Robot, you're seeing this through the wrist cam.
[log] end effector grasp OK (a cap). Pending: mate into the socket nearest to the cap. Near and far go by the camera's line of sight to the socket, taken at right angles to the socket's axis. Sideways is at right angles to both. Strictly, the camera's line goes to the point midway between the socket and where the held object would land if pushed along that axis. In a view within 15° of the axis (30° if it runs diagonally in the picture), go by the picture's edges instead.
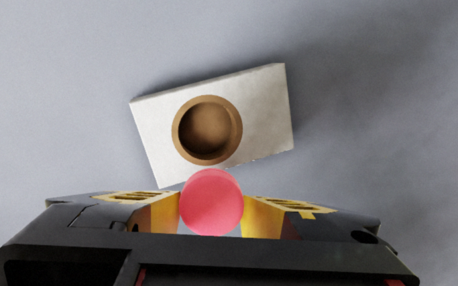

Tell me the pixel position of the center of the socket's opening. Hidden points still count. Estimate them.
(208, 131)
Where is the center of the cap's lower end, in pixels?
(211, 196)
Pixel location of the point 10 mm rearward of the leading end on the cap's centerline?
(211, 203)
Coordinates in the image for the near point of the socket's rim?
(193, 105)
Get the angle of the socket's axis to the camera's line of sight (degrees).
17.4
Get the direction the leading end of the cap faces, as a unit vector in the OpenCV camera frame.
[-0.03, -0.24, 0.97]
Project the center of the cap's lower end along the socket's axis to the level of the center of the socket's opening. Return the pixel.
(206, 183)
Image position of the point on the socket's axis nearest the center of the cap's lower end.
(214, 139)
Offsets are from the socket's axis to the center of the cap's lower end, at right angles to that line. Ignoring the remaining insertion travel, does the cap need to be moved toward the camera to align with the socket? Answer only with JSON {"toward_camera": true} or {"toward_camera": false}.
{"toward_camera": true}
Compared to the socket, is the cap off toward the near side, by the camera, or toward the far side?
Toward the far side, 26.7 mm.
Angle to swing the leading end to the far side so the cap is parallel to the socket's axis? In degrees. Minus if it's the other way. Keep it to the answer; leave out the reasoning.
-11.9
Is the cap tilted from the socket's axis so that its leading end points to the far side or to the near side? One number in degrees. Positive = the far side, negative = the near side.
11.9
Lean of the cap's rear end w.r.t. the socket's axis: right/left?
left
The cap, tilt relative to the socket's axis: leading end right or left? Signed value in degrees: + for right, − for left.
6.8
